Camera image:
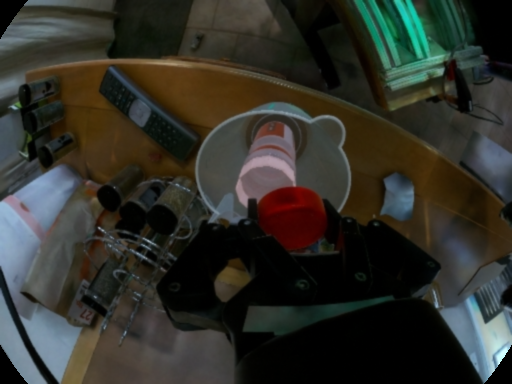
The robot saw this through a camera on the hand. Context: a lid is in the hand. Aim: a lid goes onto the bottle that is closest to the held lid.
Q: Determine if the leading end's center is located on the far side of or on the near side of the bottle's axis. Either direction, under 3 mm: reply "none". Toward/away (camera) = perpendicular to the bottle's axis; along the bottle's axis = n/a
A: far side
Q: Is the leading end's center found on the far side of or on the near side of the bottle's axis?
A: far side
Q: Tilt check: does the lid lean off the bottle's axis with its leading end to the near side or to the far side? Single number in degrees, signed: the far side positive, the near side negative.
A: -9
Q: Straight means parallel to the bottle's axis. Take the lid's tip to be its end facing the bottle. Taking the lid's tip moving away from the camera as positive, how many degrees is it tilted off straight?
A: -9°
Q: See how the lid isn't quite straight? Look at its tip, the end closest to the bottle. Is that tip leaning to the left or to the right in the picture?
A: Left
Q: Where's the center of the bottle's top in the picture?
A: (265, 191)
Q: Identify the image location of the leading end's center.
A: (289, 211)
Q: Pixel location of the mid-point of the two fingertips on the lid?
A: (287, 207)
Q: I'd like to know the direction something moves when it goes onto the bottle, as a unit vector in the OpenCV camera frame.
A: [0.13, -0.56, 0.82]
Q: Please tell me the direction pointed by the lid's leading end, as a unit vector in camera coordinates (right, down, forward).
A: [0.01, -0.68, 0.73]
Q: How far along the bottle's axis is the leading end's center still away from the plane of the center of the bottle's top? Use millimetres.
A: 6.8 mm
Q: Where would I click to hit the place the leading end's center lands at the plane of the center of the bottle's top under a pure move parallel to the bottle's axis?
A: (289, 206)
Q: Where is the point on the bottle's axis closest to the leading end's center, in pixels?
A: (265, 196)
